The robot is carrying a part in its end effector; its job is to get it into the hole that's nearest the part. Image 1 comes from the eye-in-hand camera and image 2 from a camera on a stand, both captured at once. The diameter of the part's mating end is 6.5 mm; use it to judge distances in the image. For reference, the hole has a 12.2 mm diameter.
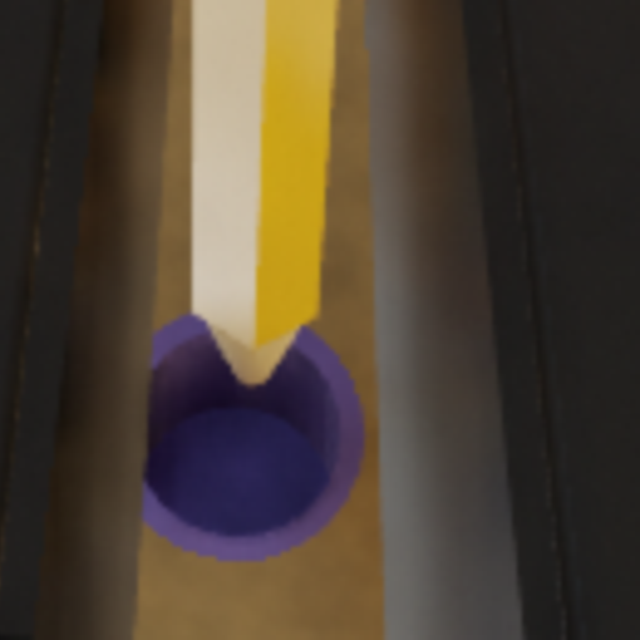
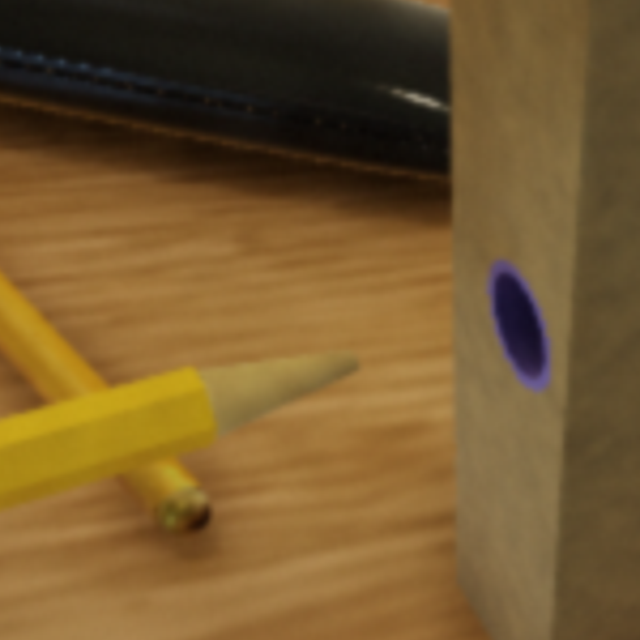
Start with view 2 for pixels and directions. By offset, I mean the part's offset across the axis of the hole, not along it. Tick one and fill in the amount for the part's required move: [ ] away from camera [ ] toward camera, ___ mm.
Away from camera, 2 mm
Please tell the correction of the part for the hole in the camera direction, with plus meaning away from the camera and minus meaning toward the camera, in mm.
+2 mm
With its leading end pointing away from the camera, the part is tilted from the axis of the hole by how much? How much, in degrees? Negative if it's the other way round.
1.4
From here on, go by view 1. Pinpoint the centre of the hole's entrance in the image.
(236, 431)
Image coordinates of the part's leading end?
(252, 366)
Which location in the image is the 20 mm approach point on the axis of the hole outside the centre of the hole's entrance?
(239, 311)
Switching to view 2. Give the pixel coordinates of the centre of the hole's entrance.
(518, 325)
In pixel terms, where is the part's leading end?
(355, 360)
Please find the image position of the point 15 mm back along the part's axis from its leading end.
(199, 406)
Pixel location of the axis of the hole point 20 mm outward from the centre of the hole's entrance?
(337, 383)
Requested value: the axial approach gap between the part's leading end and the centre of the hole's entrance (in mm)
18 mm
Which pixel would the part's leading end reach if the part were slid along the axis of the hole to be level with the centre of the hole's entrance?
(519, 309)
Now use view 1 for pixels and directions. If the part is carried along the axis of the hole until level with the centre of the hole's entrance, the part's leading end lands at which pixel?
(249, 471)
